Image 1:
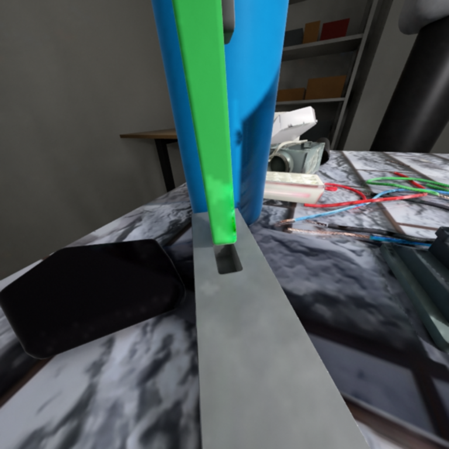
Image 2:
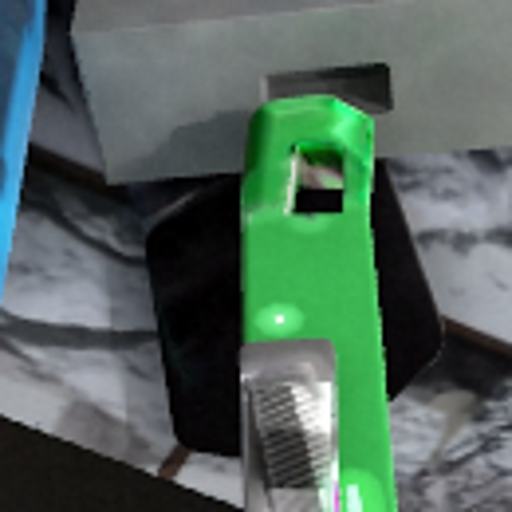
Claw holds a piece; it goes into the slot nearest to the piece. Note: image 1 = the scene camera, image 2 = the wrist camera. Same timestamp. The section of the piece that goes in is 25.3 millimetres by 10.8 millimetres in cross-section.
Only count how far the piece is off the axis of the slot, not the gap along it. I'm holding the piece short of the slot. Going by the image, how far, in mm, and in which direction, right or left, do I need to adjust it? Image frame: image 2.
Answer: 3.8 mm, right
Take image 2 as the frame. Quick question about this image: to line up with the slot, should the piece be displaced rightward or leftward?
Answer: It should be displaced rightward.
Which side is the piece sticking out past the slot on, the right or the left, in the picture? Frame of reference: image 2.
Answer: left
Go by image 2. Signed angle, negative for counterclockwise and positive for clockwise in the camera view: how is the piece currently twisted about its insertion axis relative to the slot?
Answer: 6°
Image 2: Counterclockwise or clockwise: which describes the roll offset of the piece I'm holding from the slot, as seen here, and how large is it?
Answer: Clockwise, 6°.
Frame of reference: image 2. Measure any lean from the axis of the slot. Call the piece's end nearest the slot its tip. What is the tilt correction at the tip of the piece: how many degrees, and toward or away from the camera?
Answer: 3° away from the camera
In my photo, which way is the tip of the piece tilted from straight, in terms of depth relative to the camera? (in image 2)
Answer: Toward the camera
